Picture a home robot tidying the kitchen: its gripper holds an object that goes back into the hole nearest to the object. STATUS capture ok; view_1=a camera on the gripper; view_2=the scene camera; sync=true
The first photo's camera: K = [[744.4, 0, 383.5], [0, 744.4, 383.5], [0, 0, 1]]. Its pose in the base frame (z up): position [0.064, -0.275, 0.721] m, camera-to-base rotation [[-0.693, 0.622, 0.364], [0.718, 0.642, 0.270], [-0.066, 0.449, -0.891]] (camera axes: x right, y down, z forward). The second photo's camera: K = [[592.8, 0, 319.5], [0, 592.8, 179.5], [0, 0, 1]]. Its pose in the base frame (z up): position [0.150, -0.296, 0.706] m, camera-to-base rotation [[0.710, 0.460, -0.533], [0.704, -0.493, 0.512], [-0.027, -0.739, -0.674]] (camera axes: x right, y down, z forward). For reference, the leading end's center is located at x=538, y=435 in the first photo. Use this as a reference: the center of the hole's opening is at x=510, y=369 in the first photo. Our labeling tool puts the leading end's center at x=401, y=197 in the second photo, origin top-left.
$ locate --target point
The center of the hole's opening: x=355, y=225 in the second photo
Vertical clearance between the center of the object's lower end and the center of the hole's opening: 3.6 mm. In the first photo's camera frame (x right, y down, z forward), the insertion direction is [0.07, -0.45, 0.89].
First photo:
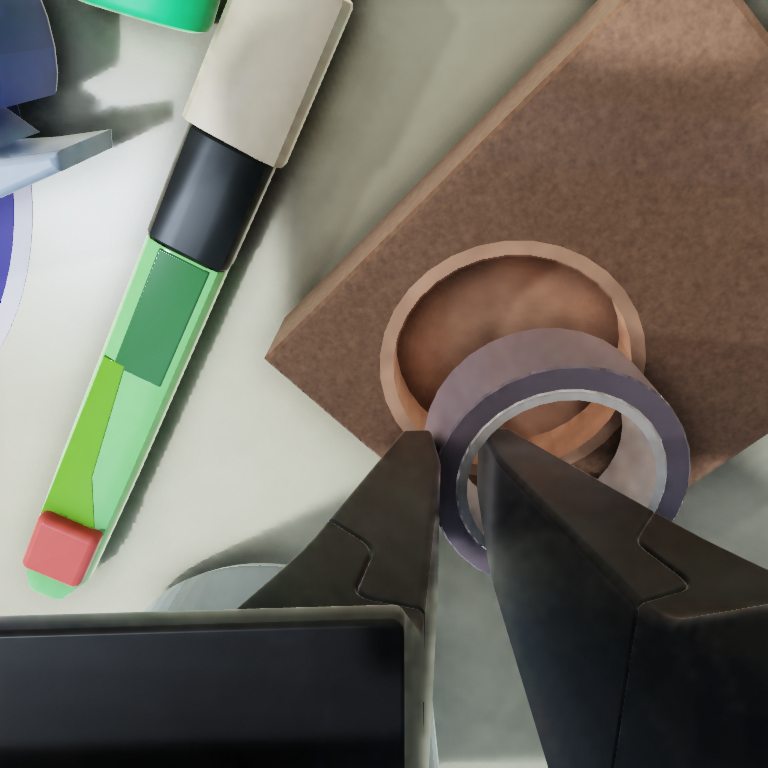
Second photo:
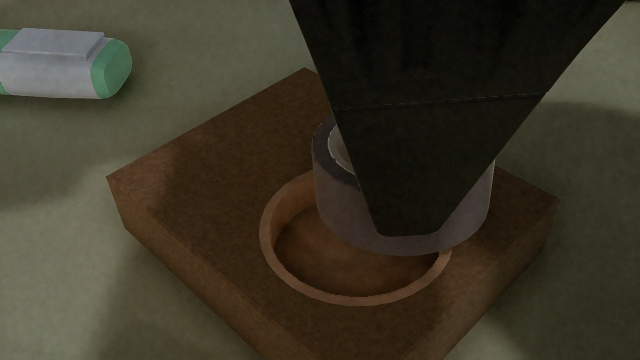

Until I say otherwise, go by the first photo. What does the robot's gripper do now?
Tilt the object's rear end 6° left, pivoting on its leading end. Shift the object 2 mm left and 11 mm to the near side. Then guide it straight in.
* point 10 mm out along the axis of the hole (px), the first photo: x=516, y=398
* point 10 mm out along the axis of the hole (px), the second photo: x=356, y=191
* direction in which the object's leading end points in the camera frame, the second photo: [0.07, 0.80, 0.60]
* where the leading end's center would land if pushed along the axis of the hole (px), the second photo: x=400, y=209
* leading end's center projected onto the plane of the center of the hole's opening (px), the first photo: x=535, y=424
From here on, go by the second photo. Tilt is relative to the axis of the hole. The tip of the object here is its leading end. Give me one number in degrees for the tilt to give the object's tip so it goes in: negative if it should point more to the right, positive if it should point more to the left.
+3°
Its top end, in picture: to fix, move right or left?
right
